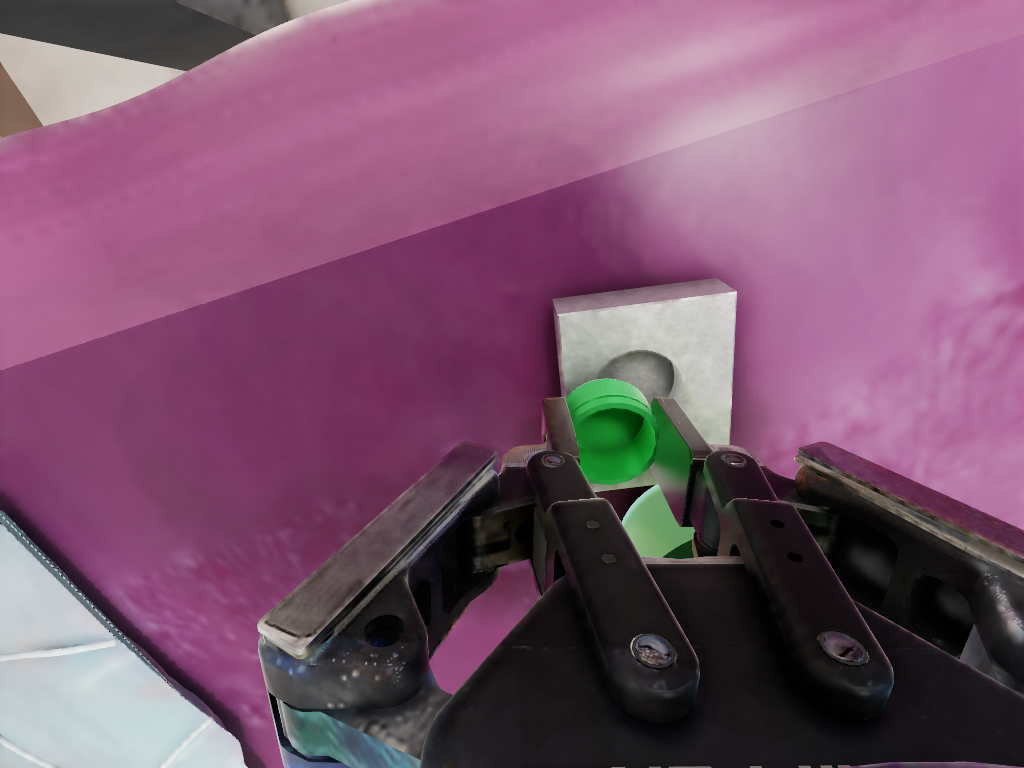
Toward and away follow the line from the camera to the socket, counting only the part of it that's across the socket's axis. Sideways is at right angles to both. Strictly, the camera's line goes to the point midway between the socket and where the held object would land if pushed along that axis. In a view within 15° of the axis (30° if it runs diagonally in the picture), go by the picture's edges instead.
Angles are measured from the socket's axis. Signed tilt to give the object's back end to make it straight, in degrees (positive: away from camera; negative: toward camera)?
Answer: -4°
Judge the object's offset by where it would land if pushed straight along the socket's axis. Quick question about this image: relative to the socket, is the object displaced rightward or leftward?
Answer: It's displaced leftward.
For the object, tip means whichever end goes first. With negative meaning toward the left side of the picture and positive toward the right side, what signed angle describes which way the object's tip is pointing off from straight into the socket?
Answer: +3°
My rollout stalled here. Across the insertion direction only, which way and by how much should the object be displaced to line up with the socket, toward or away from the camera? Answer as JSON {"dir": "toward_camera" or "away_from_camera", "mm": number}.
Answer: {"dir": "toward_camera", "mm": 1}
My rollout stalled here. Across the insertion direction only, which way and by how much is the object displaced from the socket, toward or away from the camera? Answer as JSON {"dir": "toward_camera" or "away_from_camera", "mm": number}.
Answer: {"dir": "away_from_camera", "mm": 1}
